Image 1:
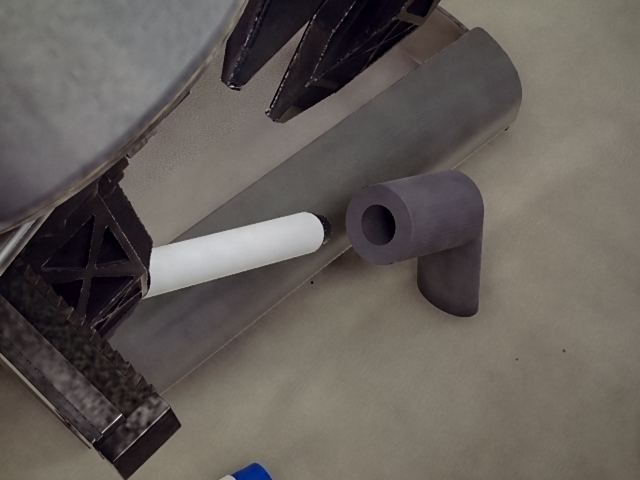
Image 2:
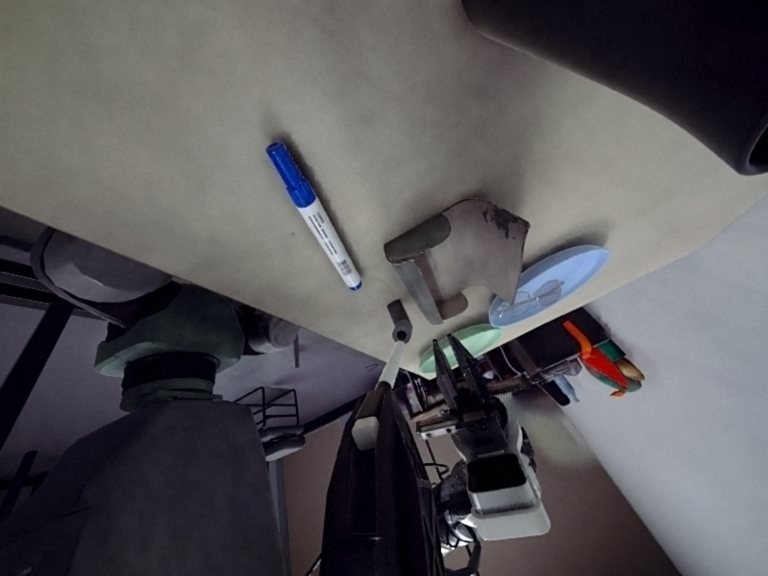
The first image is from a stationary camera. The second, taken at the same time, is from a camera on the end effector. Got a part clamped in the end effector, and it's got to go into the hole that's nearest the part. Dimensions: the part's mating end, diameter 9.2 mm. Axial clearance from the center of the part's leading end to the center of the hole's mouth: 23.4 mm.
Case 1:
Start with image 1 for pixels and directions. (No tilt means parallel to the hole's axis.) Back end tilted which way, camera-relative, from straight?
Toward the camera.

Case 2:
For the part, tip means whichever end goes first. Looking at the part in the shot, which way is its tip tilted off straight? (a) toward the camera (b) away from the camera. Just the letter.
b
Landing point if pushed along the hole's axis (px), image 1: [377, 215]
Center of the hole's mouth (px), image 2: [401, 335]
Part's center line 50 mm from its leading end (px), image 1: [193, 261]
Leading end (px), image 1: [318, 229]
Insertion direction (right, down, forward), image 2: [0.18, -0.06, 0.98]
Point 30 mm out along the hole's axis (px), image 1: [302, 243]
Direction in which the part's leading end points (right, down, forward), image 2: [0.21, -0.14, 0.97]
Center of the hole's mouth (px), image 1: [378, 225]
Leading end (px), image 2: [401, 343]
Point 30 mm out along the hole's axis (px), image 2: [398, 344]
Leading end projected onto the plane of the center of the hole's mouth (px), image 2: [403, 336]
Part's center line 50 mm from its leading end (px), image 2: [390, 370]
